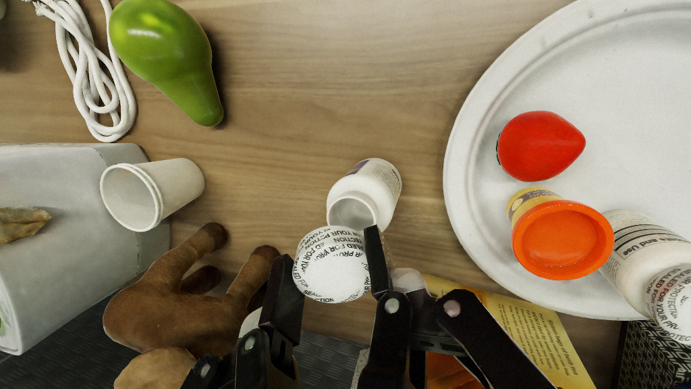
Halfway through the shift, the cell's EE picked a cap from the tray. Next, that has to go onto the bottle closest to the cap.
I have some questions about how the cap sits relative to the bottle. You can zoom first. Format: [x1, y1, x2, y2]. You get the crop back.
[240, 170, 400, 330]
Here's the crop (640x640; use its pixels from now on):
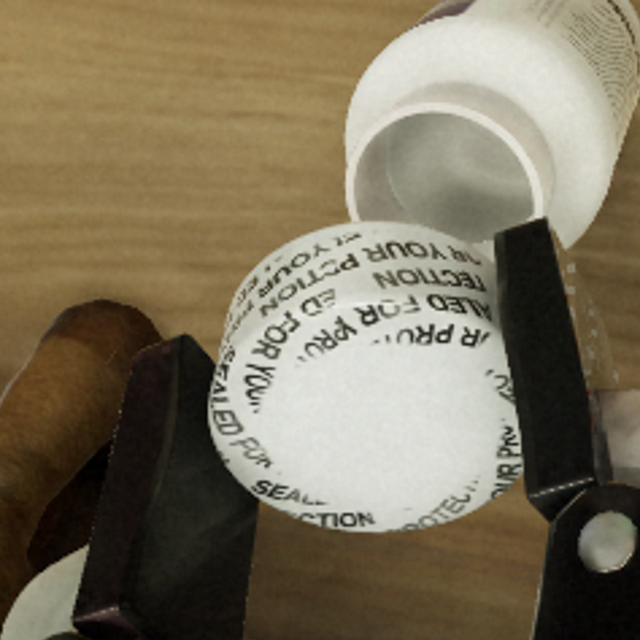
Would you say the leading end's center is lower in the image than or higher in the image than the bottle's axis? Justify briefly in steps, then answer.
Leading end at [375, 330], bottle at [442, 200]
Gap along the axis ≈ 32.6 mm
Pushed straight on, it lands at [442, 226]
Its miss has a component of 25.9 px down in the image
Scale that way ≈ 5.95 px/mm
Offset = 25.9 / 5.95 = 4.4 mm
Answer: lower
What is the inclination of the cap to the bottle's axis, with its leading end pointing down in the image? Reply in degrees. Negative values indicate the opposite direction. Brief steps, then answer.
Leading end at [375, 330]
10 mm back along its center line: [374, 388]
If it were straight, that would be at [349, 370]
The difference has a component of 16.8 px down in the image
At about 7.15 px/mm, that's 16.8 / 7.15 = 2.3 mm
Its tail end leans asin(2.3 / 10) = 13° that way, so its leading end points up in the image
Answer: -13
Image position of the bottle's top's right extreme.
[545, 212]
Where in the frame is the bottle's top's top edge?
[442, 101]
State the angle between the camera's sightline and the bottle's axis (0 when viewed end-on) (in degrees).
28°
